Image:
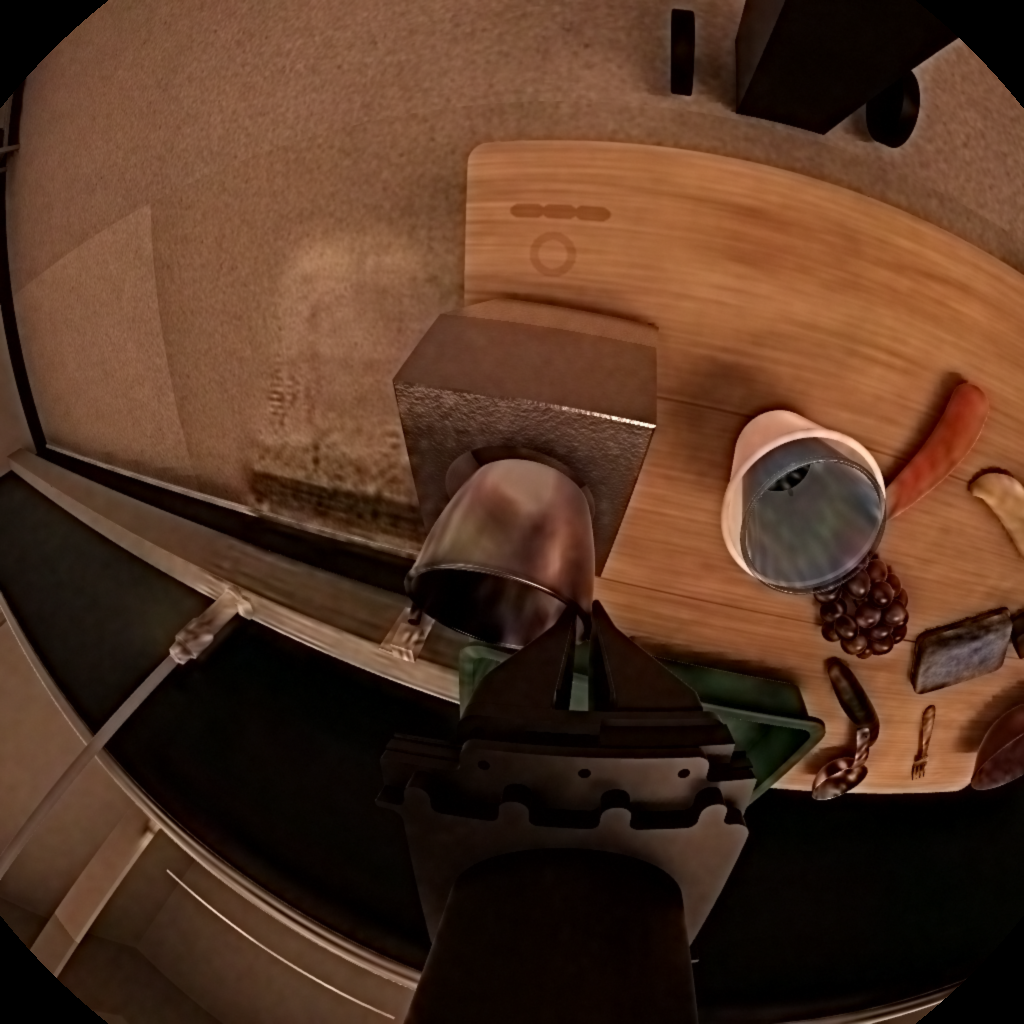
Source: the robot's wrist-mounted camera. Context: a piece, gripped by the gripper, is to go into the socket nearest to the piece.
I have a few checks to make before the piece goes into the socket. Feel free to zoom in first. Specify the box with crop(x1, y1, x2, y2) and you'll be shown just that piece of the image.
crop(420, 320, 720, 620)
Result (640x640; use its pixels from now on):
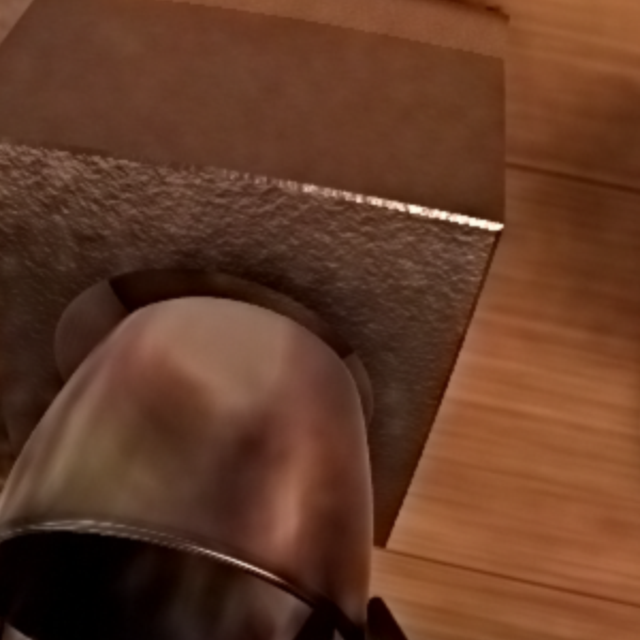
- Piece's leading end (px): [231, 379]
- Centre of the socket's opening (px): [210, 386]
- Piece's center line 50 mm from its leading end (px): [170, 594]
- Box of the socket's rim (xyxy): [54, 267, 373, 479]
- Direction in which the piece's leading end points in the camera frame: [0.24, -0.79, 0.56]
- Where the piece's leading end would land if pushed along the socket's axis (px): [236, 360]
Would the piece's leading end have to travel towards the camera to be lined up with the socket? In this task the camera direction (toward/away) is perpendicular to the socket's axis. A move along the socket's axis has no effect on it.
No
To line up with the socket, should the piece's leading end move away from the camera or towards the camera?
Away
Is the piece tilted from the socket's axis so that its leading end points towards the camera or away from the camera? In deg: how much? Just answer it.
Towards, 1°
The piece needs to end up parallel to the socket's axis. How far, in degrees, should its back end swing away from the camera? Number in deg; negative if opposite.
-1
